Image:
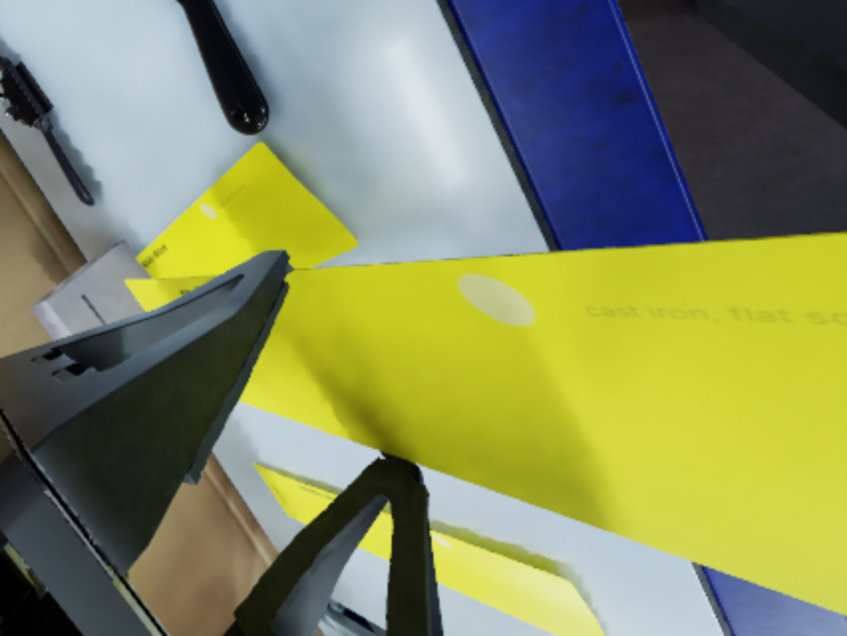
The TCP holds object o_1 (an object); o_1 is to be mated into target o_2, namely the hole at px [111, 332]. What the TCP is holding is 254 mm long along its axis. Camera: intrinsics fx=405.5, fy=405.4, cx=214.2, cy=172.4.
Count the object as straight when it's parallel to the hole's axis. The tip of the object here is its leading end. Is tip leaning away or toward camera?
away
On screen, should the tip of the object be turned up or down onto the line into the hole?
down
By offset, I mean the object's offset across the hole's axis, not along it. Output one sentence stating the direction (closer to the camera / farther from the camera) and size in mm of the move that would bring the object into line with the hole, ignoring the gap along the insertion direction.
Move it 19.1 mm farther from the camera.
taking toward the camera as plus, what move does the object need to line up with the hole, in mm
-19.1 mm
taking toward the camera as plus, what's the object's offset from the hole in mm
+19.1 mm
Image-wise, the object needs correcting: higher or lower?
Higher
